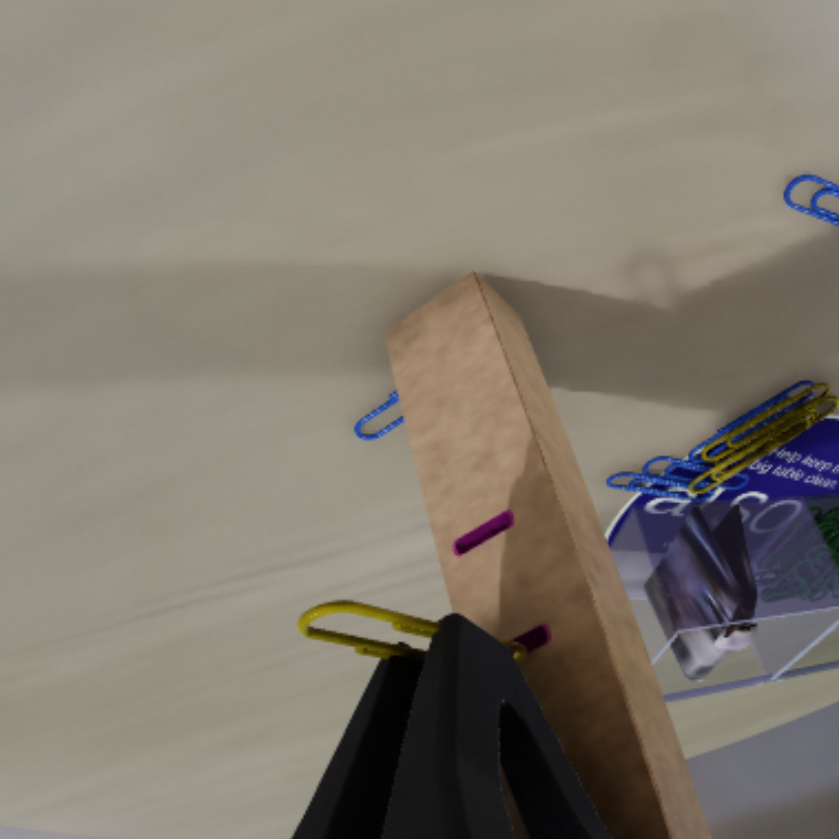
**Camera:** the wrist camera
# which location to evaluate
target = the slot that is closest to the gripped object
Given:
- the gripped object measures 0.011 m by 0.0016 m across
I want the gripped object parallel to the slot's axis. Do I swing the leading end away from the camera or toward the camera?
toward

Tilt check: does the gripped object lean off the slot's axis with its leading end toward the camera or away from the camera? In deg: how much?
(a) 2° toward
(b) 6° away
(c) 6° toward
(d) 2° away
d

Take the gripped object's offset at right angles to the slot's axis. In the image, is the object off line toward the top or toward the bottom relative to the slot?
Toward the bottom

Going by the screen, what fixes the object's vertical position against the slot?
Bring it higher

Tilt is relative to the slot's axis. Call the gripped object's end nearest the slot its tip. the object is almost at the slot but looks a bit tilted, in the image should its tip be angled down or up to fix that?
its tip should be angled down.

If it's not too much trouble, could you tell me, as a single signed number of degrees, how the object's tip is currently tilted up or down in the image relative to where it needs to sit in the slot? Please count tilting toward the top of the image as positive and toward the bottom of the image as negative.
+5°

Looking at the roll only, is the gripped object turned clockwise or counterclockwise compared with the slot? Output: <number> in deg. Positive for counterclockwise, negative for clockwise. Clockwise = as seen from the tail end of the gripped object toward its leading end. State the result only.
-1

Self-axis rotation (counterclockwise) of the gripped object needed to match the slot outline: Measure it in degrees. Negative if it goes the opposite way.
1
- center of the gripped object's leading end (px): (512, 662)
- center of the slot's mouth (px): (516, 648)
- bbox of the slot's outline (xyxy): [486, 627, 547, 668]
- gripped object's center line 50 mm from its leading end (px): (304, 618)

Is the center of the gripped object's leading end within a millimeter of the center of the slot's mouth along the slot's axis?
yes
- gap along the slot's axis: 0 mm
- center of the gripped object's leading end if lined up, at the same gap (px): (516, 648)
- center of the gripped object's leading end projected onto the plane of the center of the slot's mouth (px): (512, 662)
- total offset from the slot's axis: 3 mm
